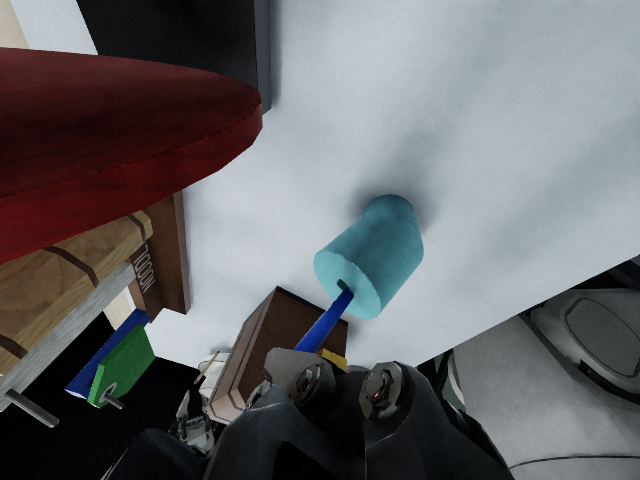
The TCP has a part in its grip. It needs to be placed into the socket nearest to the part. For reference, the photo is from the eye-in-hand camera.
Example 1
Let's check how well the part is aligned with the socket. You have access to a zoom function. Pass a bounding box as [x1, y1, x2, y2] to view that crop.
[290, 250, 390, 350]
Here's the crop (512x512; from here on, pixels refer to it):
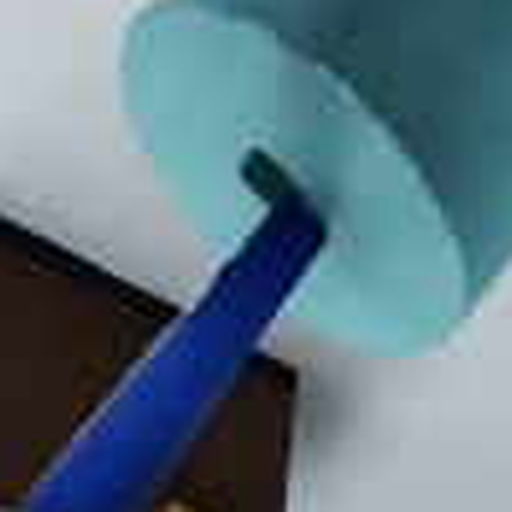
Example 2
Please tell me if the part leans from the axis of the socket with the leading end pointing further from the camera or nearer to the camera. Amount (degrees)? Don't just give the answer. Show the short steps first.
If it were straight, the part would be seen about 63° from end-on
It's seen about 40° from end-on
Its tail end leans 63 - 40 = 23° nearer to the camera, so its leading end points further from the camera
Final answer: 23° further
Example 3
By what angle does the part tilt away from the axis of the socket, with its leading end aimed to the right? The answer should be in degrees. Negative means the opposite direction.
-4
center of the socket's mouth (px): (272, 186)
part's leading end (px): (300, 221)
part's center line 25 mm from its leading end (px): (216, 330)
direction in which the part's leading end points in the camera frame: [0.49, -0.33, 0.81]
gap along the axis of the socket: 2.4 mm
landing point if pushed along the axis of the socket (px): (311, 209)
